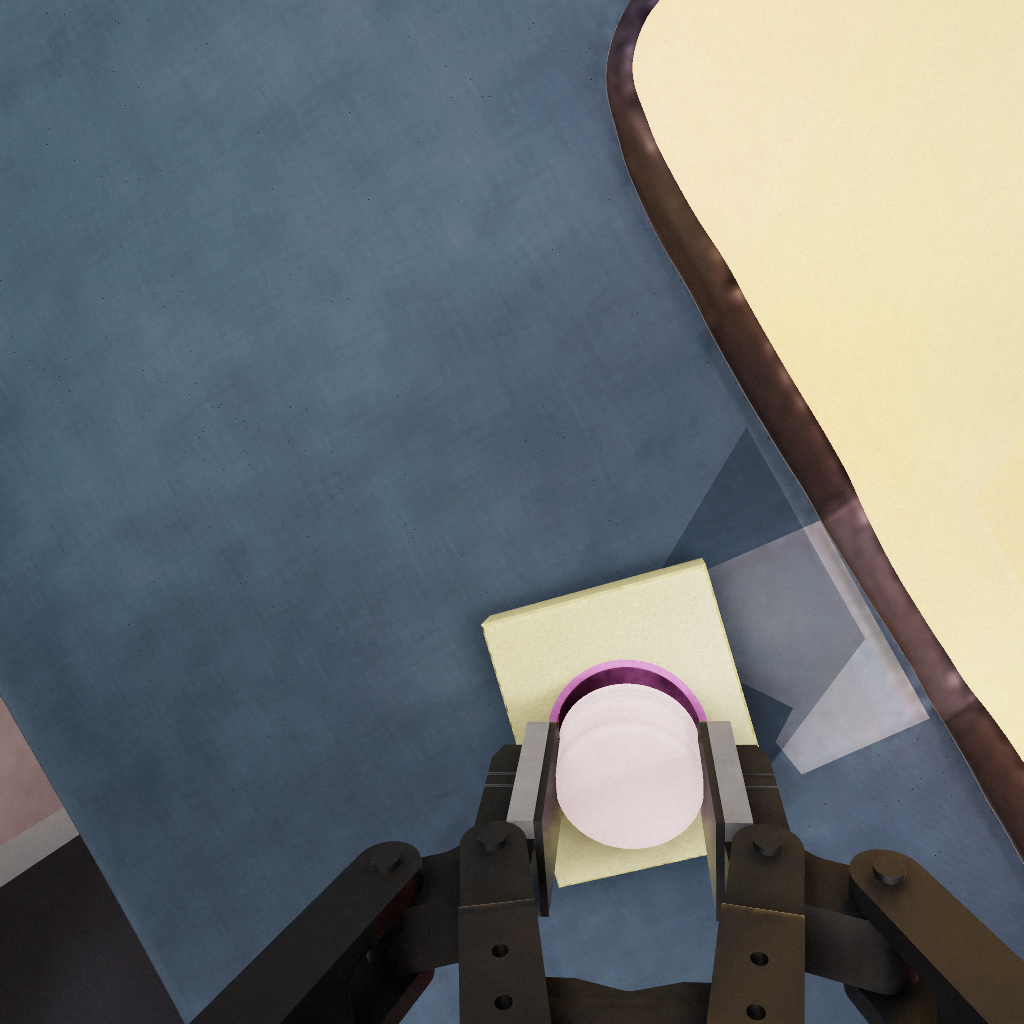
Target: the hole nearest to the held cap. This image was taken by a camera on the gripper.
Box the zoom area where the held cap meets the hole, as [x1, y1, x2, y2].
[490, 610, 780, 900]
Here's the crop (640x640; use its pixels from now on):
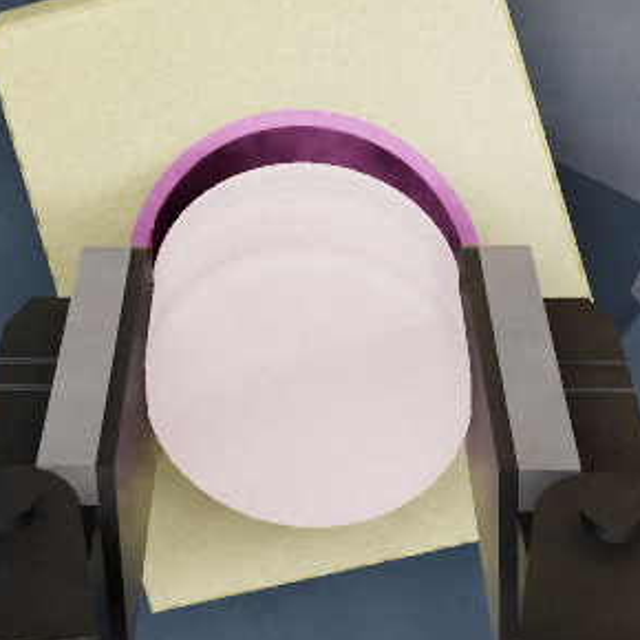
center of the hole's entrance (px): (304,285)
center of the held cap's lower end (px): (305,297)
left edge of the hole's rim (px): (142,272)
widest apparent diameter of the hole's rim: 330 px
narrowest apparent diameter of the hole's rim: 313 px
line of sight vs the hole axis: 18°
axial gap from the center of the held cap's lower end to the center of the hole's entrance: 5 mm
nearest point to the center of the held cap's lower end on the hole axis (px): (303,299)
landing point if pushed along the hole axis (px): (306,283)
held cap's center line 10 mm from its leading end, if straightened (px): (304,329)
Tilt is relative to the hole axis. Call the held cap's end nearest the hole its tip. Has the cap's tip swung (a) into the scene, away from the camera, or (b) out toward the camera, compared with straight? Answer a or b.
b
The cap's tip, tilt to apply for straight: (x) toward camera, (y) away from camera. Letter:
y
